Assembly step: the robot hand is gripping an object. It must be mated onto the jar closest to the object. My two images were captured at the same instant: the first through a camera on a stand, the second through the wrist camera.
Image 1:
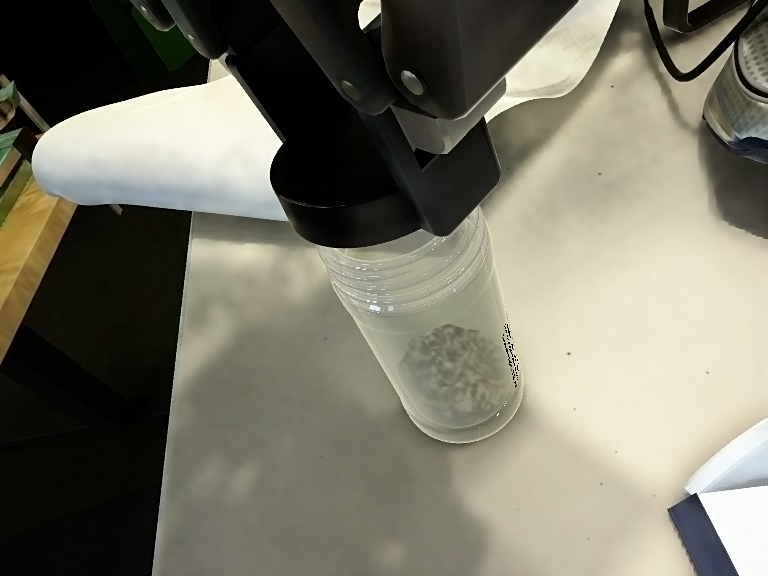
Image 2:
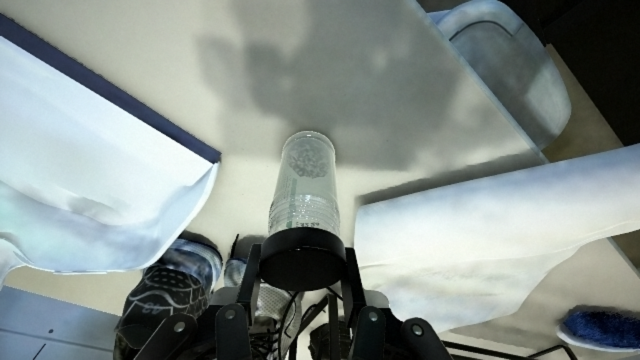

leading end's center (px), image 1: x=379, y=182
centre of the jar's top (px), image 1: x=389, y=206
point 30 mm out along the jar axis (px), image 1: x=351, y=112
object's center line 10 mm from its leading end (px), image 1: x=367, y=149
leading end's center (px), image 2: x=303, y=252
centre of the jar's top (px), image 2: x=303, y=240
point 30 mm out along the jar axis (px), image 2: x=300, y=286
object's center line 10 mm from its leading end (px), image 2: x=303, y=267
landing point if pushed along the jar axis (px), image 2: x=303, y=240
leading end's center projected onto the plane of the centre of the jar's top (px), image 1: x=388, y=206

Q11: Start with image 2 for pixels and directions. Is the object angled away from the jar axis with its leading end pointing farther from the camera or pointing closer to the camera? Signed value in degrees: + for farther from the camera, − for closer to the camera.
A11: -4

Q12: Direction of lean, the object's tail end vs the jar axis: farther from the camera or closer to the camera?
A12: farther

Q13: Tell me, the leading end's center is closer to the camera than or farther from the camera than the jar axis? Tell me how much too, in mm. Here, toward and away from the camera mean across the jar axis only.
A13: 0 mm

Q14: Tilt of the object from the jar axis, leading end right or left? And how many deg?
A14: 3° left

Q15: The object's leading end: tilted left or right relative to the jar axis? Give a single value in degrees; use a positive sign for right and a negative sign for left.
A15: -3
